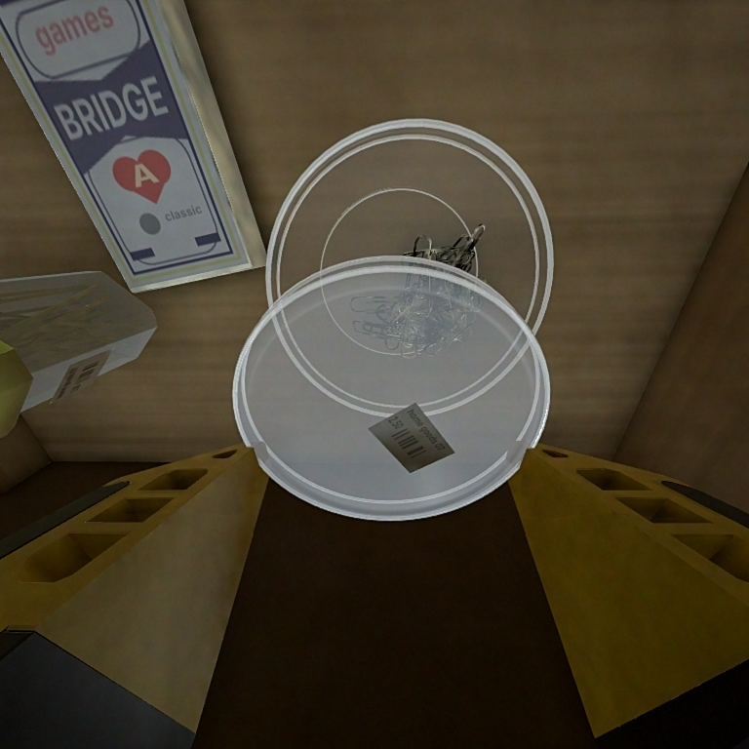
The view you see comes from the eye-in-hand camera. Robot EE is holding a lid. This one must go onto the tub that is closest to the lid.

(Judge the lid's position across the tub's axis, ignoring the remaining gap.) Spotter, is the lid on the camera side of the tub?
No

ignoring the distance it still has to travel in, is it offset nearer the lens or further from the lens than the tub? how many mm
further from the lens, 32 mm

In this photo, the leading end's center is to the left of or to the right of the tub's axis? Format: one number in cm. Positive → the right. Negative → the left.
-1.0

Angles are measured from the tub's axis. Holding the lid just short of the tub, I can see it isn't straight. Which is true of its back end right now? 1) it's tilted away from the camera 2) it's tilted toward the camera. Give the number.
1

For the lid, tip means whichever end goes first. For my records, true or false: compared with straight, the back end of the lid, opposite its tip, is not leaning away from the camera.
False
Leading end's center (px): (387, 410)
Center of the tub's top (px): (406, 301)
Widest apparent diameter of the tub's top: 306 px
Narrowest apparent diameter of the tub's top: 285 px
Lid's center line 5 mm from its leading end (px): (388, 420)
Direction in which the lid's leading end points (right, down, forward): [0.03, -0.50, 0.87]

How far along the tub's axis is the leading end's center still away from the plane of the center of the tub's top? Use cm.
Unclear when looking along the axis: about 0.1 to 1.2 cm. A look from the side would settle it.
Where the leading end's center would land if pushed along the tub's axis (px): (387, 397)
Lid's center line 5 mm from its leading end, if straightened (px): (388, 419)
